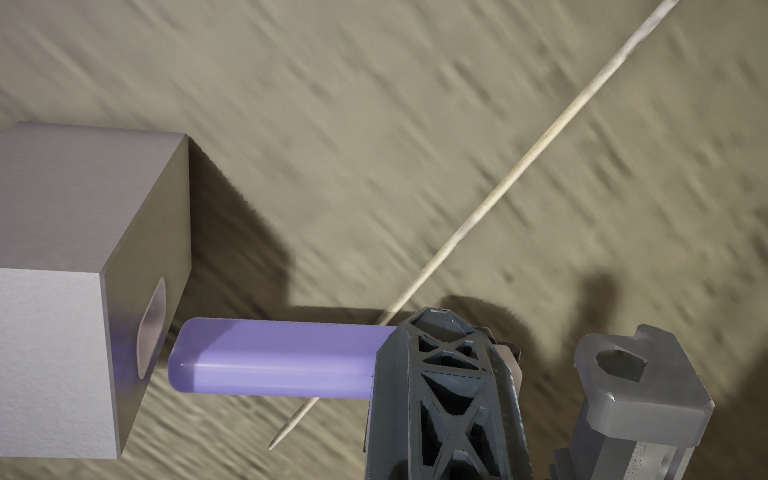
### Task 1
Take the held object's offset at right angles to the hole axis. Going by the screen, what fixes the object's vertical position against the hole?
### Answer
Bring it higher
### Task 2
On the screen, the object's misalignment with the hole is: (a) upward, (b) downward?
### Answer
(b) downward
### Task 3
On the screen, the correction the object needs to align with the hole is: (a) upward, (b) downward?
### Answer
(a) upward
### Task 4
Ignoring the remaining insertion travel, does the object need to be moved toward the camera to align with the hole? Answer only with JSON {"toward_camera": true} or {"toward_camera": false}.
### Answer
{"toward_camera": true}
